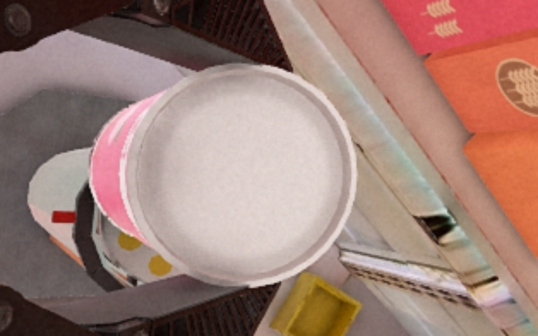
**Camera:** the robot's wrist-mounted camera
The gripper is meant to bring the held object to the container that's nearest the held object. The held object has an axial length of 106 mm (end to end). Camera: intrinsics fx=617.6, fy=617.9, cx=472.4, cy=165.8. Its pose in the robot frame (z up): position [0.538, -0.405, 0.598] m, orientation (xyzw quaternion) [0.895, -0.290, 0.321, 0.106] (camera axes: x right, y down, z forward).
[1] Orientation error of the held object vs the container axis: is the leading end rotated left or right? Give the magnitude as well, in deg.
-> right, 2.9°
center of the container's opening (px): (184, 221)

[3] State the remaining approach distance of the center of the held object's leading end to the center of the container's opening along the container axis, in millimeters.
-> Hard to tell from this far: probably 0 to 11 mm. A closer look would help.

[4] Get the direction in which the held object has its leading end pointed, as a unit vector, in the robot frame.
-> [0.05, -0.03, -1.00]
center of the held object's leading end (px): (174, 170)

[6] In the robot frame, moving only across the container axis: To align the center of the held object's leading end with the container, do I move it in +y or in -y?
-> -y
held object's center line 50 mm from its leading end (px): (204, 171)
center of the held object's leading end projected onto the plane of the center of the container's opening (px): (172, 169)

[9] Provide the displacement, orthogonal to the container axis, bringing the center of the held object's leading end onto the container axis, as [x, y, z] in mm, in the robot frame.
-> [-9.1, -20.2, 0.0]

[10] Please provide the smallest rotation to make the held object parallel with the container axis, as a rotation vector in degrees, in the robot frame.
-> [1, 3, 0]

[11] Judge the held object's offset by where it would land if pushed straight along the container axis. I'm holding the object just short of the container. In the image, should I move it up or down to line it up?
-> down
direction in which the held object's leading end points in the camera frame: [-0.60, -0.01, 0.80]
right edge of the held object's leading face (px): (250, 169)
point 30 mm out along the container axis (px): (205, 227)
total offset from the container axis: 22 mm
